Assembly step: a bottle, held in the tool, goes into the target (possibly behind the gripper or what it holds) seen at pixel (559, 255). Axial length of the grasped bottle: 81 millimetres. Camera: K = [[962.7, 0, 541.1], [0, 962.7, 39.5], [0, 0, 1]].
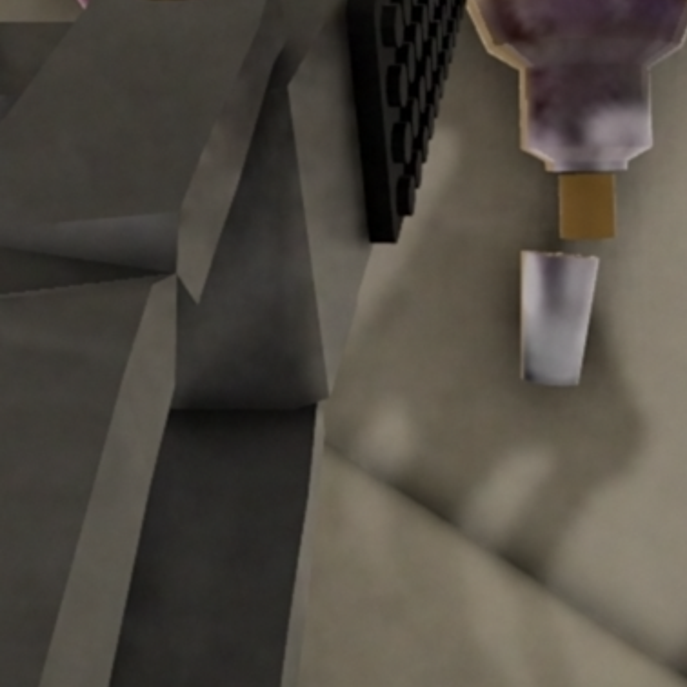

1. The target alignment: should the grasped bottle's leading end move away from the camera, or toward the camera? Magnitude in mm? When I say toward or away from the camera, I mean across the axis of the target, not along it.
Hard to tell from this view: somewhere between 4.0 mm toward and 21.0 mm away. A closer look or another angle would help.

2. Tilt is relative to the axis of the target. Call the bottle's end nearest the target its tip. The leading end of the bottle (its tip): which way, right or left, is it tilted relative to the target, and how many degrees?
Right, 6°

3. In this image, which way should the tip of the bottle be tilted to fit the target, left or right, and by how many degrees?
Left, 6 degrees

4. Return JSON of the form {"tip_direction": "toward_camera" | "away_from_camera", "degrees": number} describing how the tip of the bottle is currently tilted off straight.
{"tip_direction": "away_from_camera", "degrees": 4}

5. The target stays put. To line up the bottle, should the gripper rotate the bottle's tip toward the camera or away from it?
Rotate the tip 4° toward the camera.
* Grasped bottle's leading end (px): [588, 237]
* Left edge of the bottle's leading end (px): [560, 237]
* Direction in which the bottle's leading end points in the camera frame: [0.02, 0.99, -0.12]
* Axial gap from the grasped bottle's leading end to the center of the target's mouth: 2.8 mm
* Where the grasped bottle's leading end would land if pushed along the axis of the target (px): [586, 258]
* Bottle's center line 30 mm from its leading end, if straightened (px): [605, 16]
